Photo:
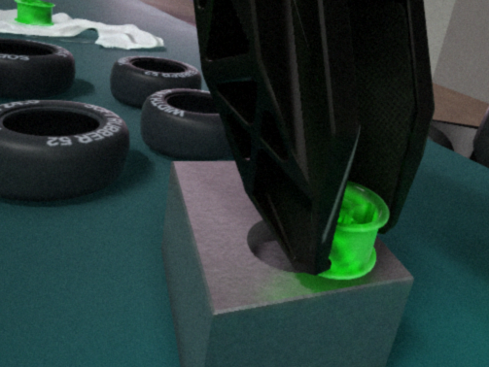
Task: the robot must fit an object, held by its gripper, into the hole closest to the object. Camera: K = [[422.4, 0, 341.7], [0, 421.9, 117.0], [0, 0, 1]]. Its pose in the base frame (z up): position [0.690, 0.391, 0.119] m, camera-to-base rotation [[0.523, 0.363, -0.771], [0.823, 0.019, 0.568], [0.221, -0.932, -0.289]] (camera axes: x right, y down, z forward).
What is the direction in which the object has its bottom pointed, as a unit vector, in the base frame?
[-0.02, 0.02, -1.00]

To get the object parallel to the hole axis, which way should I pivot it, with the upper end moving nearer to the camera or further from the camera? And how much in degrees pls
2 deg further

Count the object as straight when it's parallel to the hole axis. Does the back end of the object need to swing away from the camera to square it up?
Yes

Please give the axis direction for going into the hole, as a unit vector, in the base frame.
[0.00, 0.00, -1.00]

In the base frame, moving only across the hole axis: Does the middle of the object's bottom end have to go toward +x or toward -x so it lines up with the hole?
-x

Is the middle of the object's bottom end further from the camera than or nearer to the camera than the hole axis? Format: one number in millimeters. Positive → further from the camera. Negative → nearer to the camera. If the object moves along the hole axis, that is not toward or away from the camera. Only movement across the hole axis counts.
-4.0

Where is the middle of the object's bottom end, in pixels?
(331, 248)

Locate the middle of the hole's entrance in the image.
(293, 241)

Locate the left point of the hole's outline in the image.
(248, 231)

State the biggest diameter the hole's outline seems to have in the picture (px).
92

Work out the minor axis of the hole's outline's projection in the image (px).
54

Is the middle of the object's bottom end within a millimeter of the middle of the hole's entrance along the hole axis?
No

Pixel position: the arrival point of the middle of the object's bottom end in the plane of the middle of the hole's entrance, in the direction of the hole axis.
(328, 260)
